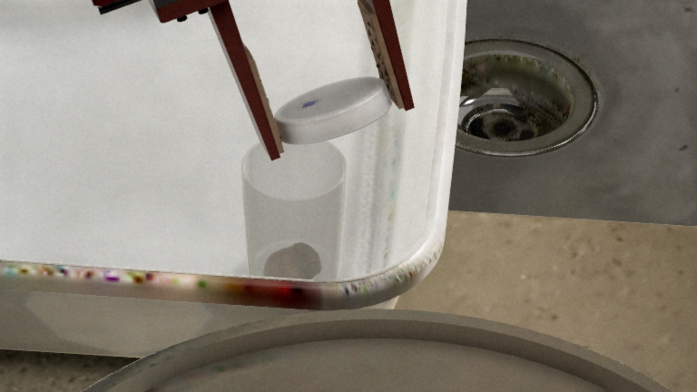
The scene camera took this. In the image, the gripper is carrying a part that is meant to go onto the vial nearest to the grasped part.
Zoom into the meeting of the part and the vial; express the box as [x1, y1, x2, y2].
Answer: [140, 0, 450, 310]
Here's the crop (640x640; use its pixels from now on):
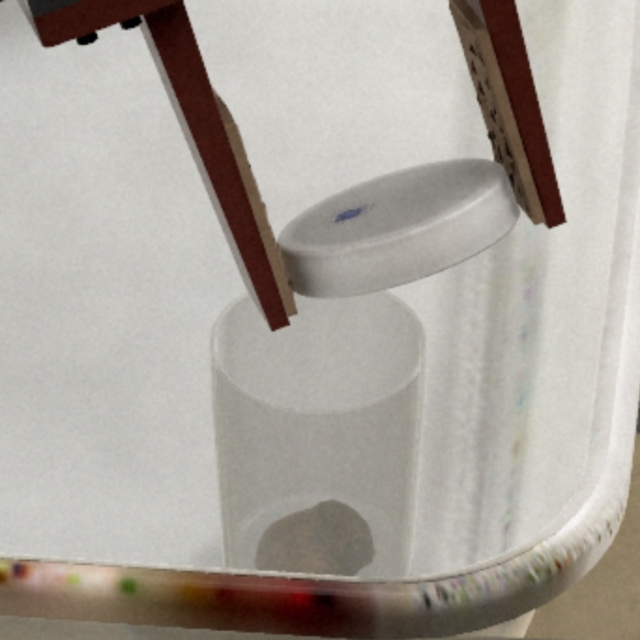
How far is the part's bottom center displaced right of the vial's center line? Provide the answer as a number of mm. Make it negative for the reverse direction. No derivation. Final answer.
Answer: 15.5
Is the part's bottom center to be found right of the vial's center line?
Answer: yes
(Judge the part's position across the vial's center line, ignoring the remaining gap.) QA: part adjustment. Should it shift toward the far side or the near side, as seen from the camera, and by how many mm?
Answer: Near side, 5.3 mm
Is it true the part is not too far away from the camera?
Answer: No
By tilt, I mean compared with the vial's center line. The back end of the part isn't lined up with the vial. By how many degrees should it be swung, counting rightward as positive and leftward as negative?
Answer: +18.3°
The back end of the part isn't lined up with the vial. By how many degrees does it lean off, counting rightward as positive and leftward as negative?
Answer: -18.3°
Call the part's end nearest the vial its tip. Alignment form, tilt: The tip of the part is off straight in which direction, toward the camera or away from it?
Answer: The tip is off straight by 22.3° toward the camera.
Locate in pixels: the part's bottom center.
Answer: [405, 249]
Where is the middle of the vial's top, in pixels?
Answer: [318, 341]
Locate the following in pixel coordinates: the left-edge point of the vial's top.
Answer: [208, 340]
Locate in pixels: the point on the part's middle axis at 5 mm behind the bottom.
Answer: [396, 224]
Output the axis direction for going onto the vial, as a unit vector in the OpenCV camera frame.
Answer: [-0.02, 0.76, 0.65]
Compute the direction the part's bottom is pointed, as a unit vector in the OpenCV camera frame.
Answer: [0.30, 0.90, 0.30]
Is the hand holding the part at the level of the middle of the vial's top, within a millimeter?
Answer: no
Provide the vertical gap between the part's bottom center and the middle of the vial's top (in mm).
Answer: 17.4 mm
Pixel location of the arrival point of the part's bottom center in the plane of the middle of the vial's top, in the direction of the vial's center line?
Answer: [403, 323]
